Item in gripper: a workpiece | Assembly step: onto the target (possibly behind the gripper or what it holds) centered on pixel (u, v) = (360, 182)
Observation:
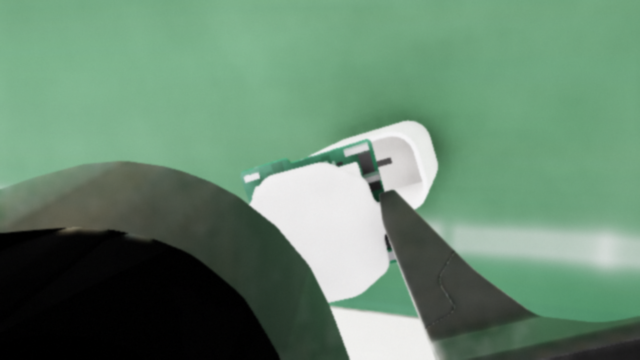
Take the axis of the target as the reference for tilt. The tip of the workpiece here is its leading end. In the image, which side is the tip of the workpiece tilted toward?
Left
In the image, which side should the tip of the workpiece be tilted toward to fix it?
Right
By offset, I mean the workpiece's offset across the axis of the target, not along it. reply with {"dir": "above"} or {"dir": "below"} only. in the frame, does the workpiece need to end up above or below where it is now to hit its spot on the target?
{"dir": "above"}
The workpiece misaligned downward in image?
Yes
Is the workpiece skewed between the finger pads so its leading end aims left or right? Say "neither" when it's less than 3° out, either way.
neither
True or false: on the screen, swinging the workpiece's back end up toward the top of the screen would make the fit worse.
False
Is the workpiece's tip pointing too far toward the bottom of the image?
No
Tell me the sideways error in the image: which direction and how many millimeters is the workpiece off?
Left, 2.0 mm
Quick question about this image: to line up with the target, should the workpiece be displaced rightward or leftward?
It should be displaced rightward.
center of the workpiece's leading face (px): (323,220)
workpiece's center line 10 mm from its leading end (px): (321,235)
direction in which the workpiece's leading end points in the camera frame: [0.07, -0.31, 0.95]
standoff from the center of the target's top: 0.0368 m
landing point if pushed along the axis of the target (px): (354,190)
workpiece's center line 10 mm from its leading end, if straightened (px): (312,230)
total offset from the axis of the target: 0.0037 m
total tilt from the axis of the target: 14°
